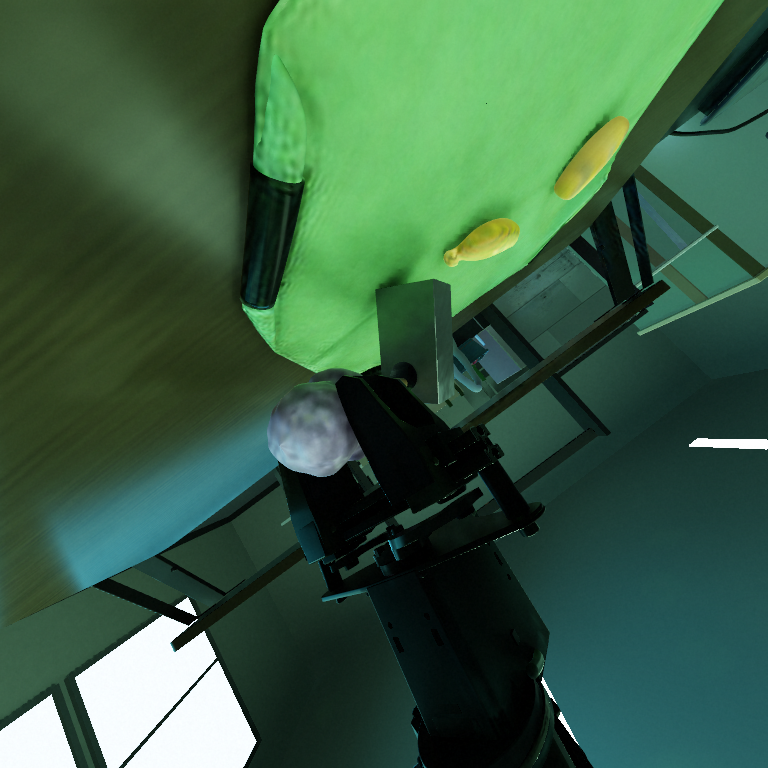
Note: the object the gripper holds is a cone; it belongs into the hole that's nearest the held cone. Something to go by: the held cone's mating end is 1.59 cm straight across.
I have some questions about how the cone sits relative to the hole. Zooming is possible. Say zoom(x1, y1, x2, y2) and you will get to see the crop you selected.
zoom(370, 330, 470, 430)
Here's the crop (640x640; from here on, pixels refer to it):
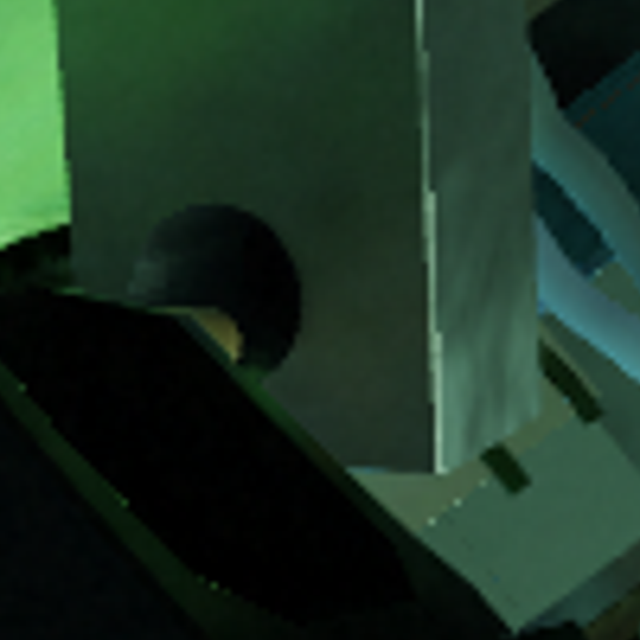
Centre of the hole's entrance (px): (213, 298)
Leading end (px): (220, 335)
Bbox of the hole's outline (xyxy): [131, 202, 301, 393]
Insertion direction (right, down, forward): [0.52, -0.17, 0.84]
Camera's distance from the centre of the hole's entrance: 17.4 cm
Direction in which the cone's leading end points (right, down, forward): [0.51, -0.23, 0.83]
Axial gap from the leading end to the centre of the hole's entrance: 1.4 mm
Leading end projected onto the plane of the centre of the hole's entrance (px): (227, 333)
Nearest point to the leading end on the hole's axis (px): (206, 300)
